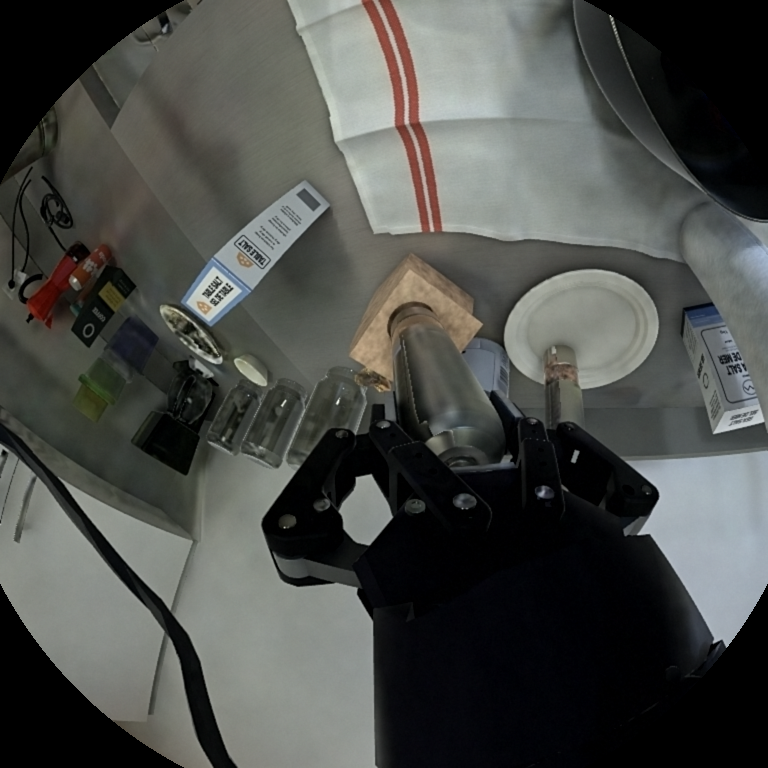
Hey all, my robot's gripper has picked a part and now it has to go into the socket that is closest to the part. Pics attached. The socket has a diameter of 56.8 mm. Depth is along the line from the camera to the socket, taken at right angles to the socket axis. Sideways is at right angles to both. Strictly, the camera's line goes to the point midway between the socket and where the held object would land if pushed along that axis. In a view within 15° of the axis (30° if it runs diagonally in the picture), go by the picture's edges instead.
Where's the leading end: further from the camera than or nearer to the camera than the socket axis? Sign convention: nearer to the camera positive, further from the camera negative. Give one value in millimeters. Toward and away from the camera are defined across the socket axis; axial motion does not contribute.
-3.9
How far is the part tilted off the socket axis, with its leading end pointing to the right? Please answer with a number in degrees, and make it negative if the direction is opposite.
4
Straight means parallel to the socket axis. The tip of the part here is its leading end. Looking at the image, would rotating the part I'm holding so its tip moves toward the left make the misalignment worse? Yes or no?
No
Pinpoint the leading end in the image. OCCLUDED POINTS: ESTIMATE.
(416, 331)
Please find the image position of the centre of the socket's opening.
(413, 327)
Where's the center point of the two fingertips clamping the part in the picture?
(441, 403)
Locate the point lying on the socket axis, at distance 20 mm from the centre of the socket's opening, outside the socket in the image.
(416, 332)
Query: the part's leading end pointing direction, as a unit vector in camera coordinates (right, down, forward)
[0.00, -0.45, 0.89]
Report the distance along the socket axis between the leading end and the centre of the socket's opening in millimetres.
Hard to tell from this far: about 0 to 9 mm. A closer look would help.
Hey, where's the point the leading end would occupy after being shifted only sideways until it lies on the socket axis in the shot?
(414, 328)
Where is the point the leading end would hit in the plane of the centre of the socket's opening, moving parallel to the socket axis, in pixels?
(415, 330)
